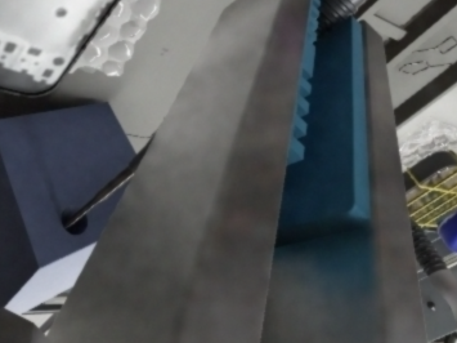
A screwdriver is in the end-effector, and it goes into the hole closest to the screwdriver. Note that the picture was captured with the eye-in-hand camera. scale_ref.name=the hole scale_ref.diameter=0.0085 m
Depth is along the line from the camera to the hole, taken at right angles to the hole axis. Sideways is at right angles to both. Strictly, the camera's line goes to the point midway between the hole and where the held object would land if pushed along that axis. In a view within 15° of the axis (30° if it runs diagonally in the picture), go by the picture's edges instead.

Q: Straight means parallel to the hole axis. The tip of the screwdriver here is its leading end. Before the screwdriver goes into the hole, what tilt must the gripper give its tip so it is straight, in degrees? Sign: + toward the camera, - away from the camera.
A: -11°
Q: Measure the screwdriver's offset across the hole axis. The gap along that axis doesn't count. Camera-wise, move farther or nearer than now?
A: Farther
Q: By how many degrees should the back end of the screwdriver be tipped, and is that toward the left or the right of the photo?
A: 7°, toward the left.
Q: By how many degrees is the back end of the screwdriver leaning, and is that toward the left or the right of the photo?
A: 7°, toward the right.
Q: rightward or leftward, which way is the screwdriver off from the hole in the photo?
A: leftward
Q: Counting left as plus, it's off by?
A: 1 mm
